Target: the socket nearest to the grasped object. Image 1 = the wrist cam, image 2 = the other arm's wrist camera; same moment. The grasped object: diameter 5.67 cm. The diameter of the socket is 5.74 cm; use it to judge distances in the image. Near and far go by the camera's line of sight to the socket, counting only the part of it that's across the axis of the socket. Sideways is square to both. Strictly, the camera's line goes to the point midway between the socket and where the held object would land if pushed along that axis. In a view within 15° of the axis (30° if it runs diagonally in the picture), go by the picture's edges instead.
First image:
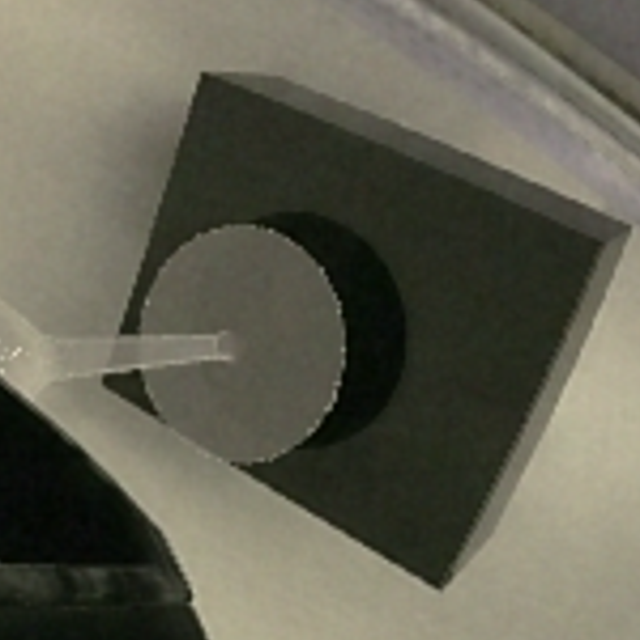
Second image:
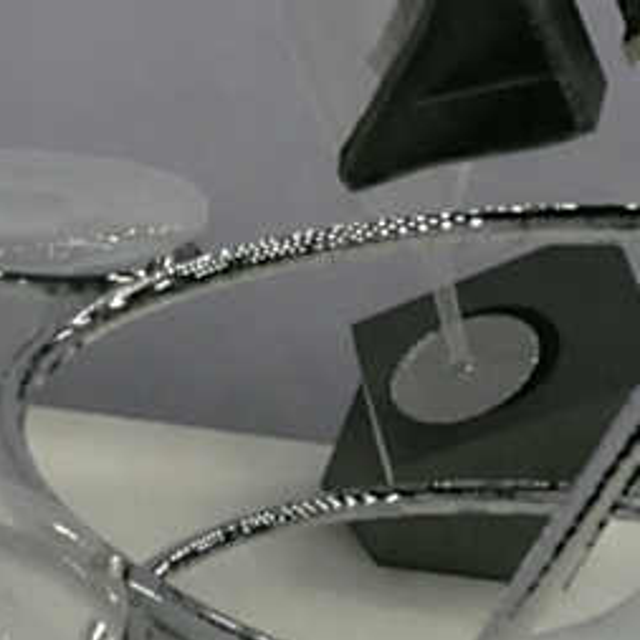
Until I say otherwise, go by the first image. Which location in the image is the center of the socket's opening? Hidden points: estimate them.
(294, 331)

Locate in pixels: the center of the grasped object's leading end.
(238, 344)

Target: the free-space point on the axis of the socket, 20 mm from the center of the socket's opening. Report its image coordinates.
(256, 346)

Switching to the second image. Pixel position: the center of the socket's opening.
(483, 359)

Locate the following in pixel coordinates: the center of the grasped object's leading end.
(462, 370)

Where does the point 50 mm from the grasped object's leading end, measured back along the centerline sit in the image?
(443, 288)

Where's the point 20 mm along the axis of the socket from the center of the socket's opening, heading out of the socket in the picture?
(482, 330)

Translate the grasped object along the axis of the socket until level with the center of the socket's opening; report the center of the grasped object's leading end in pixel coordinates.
(463, 380)

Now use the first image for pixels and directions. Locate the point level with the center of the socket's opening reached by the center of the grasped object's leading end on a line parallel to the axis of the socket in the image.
(252, 339)

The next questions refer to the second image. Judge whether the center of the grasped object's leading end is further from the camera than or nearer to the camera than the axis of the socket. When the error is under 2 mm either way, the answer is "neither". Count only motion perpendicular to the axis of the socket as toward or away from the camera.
nearer

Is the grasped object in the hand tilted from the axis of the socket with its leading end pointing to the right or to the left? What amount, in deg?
right, 5°

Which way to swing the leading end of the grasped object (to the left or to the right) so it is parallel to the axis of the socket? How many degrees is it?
left, 5°

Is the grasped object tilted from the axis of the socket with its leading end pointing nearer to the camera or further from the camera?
nearer

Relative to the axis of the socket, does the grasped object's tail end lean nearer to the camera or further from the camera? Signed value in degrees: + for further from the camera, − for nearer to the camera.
5
